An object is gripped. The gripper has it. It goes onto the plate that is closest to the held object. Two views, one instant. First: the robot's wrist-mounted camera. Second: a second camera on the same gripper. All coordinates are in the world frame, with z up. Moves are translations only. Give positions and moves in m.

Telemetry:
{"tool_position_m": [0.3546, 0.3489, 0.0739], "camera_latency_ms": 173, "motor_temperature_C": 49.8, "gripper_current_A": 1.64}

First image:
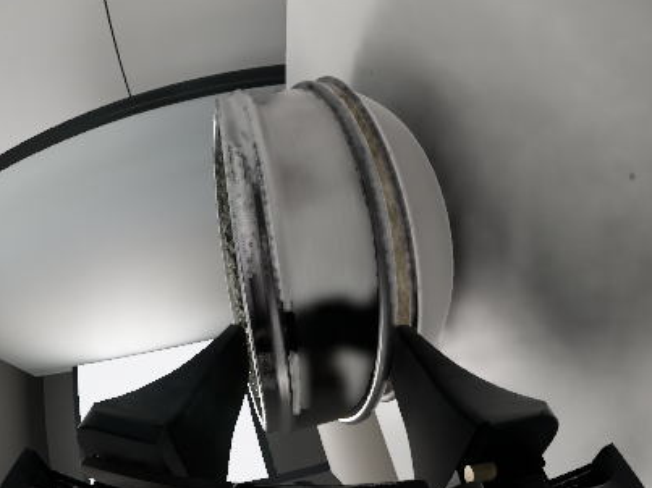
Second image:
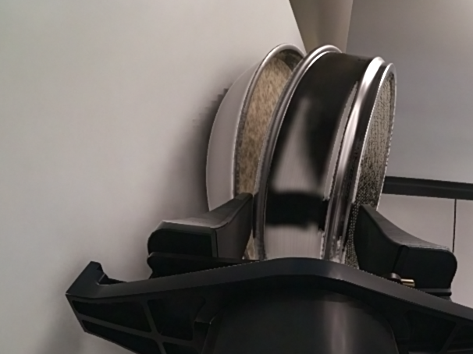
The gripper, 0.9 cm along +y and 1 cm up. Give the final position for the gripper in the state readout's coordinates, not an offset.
[0.3546, 0.3579, 0.0839]
